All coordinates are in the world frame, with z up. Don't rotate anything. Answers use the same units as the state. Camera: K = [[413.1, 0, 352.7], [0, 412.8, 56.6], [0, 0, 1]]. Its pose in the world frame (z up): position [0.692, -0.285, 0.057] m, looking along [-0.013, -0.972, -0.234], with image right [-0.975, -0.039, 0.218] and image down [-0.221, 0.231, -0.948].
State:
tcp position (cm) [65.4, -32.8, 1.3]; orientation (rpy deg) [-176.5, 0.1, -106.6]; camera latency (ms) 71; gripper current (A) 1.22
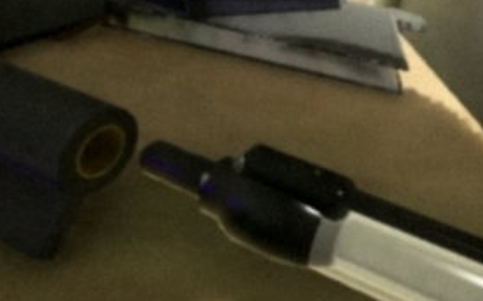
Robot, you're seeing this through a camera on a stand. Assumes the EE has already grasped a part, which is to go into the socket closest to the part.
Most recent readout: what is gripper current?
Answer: 1.22 A
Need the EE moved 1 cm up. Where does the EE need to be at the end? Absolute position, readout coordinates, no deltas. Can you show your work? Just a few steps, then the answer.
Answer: Now at [65.4, -32.8, 1.3]
Move by [0.0, 0.0, 1.0]
x: 65.4 + 0.0 = 65.4
y: -32.8 + 0.0 = -32.8
z: 1.3 + 1.0 = 2.3
So: [65.4, -32.8, 2.3]
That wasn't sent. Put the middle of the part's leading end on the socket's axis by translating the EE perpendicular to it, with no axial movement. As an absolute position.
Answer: [65.5, -32.6, 1.2]
